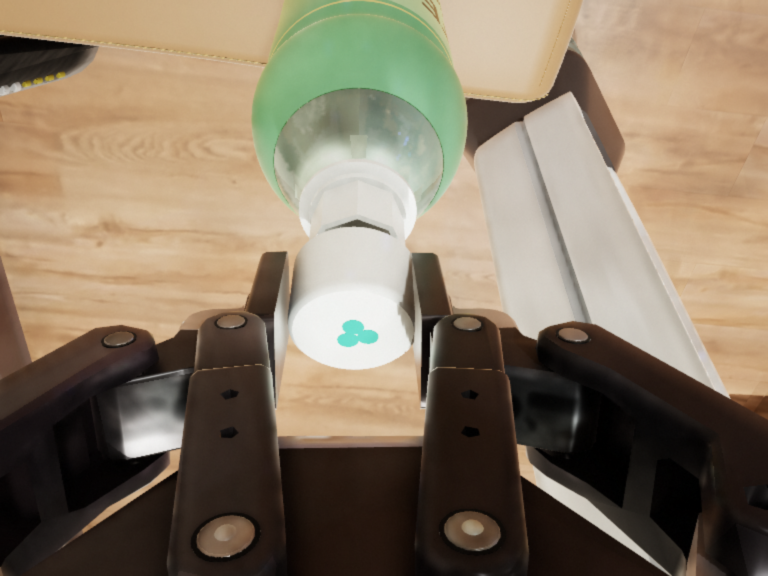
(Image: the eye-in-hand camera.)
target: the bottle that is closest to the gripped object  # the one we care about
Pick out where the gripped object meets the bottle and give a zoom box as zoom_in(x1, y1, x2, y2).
zoom_in(260, 170, 460, 370)
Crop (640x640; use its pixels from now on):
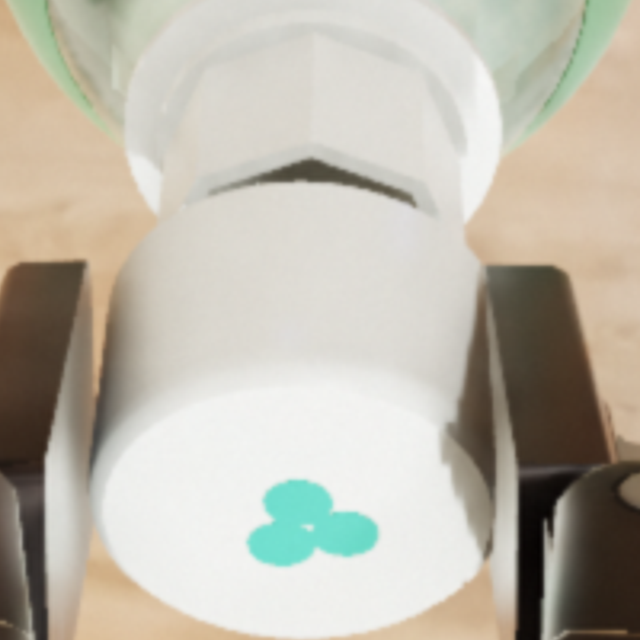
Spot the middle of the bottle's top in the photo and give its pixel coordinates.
(310, 272)
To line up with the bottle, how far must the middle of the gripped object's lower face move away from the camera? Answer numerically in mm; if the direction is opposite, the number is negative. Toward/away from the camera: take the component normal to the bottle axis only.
0
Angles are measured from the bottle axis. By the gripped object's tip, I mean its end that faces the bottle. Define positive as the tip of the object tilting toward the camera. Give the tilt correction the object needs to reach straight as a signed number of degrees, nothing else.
-6
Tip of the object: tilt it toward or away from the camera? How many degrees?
Away, 6°
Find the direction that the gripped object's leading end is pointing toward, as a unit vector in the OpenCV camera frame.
[0.00, -0.72, 0.69]
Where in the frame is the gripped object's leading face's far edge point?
(298, 460)
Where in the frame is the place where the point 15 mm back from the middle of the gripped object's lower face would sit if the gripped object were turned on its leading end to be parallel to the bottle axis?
(298, 463)
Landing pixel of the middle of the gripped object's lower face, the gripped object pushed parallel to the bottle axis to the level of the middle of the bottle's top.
(307, 272)
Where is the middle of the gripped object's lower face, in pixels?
(304, 329)
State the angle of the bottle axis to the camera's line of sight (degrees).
38 degrees
